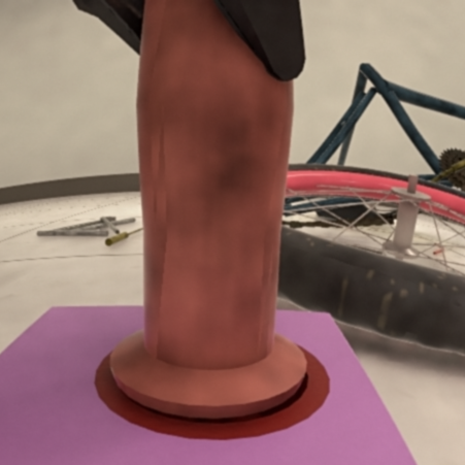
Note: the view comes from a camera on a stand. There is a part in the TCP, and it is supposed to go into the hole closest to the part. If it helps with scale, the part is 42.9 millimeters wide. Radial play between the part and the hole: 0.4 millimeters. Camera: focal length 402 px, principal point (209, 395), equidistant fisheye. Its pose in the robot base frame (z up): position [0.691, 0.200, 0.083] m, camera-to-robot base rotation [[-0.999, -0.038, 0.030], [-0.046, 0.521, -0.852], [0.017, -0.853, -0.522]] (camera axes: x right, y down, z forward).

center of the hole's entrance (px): (212, 367)

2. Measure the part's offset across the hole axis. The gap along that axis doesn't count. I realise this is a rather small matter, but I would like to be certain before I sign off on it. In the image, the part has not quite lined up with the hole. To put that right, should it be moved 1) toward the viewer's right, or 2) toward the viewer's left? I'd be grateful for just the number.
1

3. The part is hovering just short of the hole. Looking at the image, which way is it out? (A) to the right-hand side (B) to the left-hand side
B

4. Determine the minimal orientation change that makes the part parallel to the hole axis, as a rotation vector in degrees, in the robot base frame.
[0, 0, 0]

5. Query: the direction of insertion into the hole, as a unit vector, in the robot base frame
[0.00, 0.00, -1.00]

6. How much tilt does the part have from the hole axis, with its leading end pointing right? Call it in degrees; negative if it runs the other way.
0

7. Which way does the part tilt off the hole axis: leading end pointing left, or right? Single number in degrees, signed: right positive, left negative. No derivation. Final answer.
0

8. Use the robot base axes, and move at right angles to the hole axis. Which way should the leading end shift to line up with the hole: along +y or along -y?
-y

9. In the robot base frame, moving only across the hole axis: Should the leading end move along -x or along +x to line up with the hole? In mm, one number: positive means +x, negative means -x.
-0.9
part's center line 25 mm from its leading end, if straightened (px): (210, 253)
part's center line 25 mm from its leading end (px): (211, 253)

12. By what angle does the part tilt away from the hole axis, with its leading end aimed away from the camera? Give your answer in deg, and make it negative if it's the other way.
0
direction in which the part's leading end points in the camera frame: [-0.02, 0.86, 0.52]
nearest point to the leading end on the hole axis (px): (212, 361)

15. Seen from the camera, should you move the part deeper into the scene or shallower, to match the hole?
Deeper

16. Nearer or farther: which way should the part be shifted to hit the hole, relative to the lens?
Farther
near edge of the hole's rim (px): (212, 423)
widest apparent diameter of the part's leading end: 190 px
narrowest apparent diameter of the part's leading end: 89 px
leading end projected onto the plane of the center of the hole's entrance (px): (208, 371)
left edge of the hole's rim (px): (118, 366)
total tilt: 0 degrees
